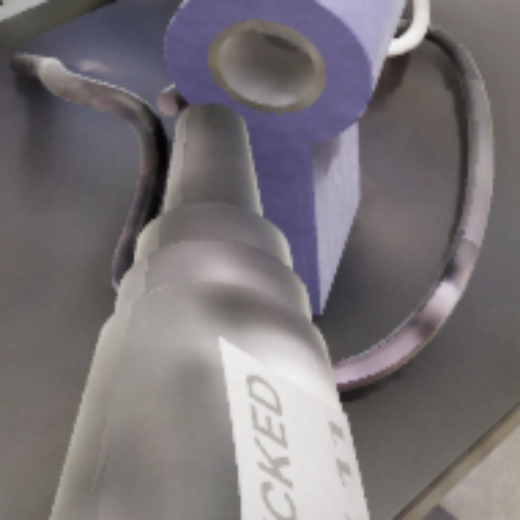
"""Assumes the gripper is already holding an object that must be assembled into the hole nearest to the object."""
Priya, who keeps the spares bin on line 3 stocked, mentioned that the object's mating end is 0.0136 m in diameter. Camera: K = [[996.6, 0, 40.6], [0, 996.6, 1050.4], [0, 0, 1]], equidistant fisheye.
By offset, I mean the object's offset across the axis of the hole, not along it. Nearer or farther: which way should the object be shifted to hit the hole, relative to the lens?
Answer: Nearer
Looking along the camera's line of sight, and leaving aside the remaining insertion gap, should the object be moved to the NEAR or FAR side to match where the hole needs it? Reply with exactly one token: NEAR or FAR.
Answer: NEAR
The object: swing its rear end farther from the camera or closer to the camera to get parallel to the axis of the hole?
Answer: Closer
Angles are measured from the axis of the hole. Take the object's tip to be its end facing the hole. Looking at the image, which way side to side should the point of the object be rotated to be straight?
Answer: Right
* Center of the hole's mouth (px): (266, 67)
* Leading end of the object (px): (211, 126)
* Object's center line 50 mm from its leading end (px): (212, 368)
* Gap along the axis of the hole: 23.2 mm
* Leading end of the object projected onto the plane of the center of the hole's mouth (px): (246, 65)
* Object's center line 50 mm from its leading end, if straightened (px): (105, 324)
